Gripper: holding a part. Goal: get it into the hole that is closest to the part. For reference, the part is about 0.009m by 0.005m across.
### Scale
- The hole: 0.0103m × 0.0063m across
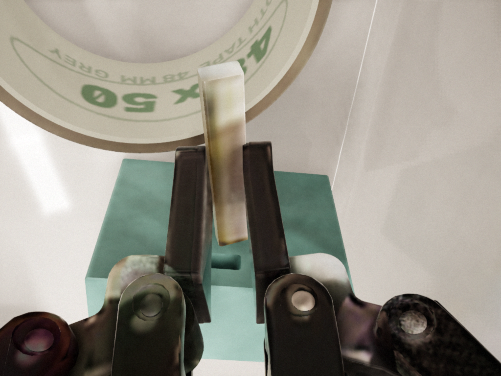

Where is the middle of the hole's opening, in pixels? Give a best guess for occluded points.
(223, 261)
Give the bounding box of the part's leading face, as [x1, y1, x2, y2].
[214, 226, 249, 248]
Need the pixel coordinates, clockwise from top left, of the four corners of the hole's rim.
(205, 252), (241, 254), (241, 270), (204, 267)
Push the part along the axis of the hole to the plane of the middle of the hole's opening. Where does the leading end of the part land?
(230, 254)
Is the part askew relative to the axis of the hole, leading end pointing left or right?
Right
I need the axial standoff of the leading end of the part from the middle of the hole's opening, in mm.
6.7
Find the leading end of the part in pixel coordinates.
(232, 237)
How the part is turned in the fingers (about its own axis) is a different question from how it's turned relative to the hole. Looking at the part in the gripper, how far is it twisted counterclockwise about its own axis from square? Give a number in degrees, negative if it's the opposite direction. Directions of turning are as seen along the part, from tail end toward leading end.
+15
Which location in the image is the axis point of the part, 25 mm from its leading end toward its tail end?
(228, 180)
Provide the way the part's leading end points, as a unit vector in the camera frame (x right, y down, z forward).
[0.02, 0.64, 0.77]
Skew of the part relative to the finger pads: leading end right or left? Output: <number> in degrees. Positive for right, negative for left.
0
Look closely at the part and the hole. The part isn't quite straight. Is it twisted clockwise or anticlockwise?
anticlockwise
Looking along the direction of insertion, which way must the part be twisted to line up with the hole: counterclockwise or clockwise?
clockwise
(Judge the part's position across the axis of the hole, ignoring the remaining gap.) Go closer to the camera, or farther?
Closer.
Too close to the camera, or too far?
Too far.
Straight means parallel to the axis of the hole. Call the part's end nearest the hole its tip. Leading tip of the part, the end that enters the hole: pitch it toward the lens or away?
Toward the lens
